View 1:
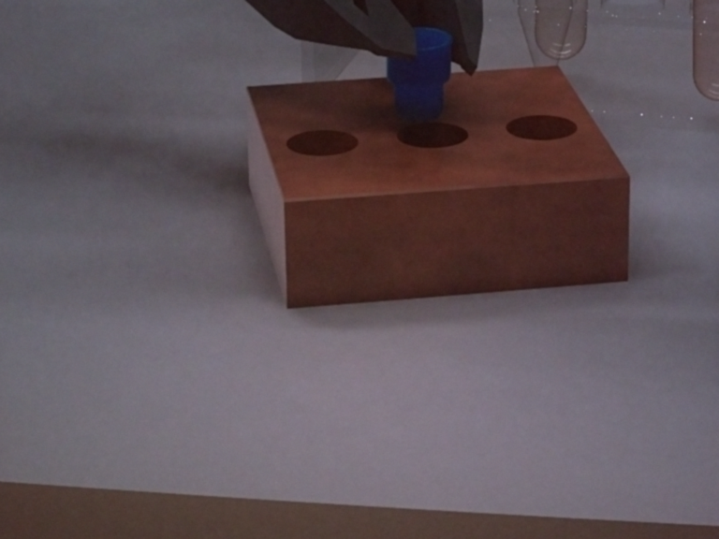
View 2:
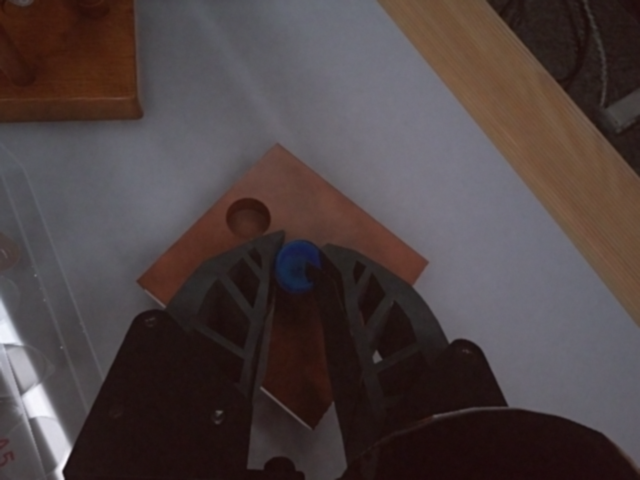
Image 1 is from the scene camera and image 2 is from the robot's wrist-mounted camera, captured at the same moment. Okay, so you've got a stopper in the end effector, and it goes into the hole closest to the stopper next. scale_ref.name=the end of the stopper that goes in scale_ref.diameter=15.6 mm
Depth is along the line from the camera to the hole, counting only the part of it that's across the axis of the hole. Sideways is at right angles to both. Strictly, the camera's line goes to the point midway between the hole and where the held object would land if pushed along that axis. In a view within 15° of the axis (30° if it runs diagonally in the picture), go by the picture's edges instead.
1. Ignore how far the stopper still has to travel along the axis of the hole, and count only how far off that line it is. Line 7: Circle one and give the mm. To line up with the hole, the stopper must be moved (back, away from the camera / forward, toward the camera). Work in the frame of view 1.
Forward, toward the camera, 7.7 mm
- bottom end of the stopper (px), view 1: (419, 115)
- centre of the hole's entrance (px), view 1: (432, 135)
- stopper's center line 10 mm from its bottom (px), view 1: (418, 76)
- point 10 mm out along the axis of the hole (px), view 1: (432, 95)
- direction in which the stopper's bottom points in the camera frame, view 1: [0.02, 0.91, 0.41]
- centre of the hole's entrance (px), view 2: (301, 261)
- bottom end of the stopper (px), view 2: (293, 278)
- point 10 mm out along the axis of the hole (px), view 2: (305, 253)
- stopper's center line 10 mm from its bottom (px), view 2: (296, 271)
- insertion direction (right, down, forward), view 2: [-0.18, 0.32, 0.93]
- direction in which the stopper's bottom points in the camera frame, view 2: [-0.19, 0.33, 0.92]
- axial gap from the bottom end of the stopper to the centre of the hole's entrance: 2.3 mm
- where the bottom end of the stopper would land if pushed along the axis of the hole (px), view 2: (292, 280)
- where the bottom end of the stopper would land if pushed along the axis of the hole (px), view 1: (419, 124)
